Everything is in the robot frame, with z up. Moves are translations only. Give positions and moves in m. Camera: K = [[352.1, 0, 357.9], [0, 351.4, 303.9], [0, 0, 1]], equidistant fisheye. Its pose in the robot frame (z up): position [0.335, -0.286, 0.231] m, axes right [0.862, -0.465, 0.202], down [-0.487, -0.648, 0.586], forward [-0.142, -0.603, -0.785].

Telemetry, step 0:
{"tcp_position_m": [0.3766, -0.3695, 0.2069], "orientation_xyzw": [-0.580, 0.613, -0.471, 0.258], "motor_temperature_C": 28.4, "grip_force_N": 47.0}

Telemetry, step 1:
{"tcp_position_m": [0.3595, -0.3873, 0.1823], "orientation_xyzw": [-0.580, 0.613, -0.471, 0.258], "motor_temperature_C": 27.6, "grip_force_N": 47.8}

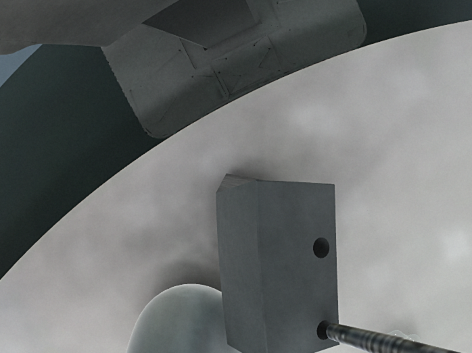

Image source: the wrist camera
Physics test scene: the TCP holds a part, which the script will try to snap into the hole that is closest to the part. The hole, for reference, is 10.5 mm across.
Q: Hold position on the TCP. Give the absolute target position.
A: [0.3595, -0.3873, 0.1823]

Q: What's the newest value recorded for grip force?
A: 47.8 N

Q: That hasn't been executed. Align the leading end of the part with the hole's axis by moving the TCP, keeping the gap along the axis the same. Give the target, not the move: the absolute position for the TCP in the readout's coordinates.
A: [0.3591, -0.3875, 0.1827]
